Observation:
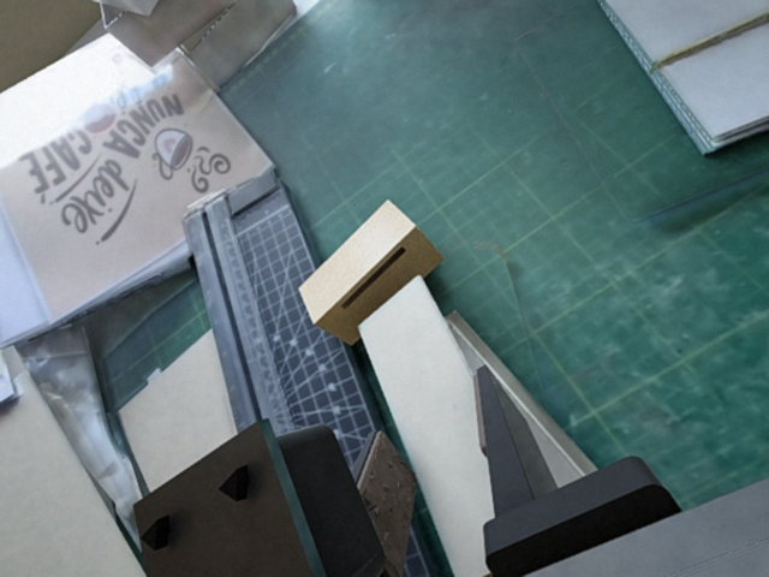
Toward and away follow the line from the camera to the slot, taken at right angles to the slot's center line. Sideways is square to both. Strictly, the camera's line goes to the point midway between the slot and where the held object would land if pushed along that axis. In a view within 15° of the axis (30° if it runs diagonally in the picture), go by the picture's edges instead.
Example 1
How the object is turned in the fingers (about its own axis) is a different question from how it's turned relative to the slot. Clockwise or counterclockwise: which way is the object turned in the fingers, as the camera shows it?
counterclockwise
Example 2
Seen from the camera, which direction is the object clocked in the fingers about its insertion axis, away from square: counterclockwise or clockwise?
counterclockwise
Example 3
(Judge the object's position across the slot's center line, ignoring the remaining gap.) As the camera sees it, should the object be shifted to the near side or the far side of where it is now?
the near side
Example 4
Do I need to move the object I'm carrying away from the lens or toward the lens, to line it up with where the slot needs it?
I need to move it toward the lens.
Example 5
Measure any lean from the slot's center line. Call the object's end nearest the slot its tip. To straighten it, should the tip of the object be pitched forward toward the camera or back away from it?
The tip should be pitched back away from the camera.
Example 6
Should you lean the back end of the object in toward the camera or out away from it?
toward
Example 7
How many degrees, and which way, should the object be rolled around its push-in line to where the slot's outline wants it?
12° clockwise.
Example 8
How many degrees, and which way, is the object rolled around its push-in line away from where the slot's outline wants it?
12° counterclockwise.
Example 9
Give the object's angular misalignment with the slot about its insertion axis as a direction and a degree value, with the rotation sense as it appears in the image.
anticlockwise 12 deg
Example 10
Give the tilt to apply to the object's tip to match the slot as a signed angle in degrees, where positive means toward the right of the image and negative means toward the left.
-9°
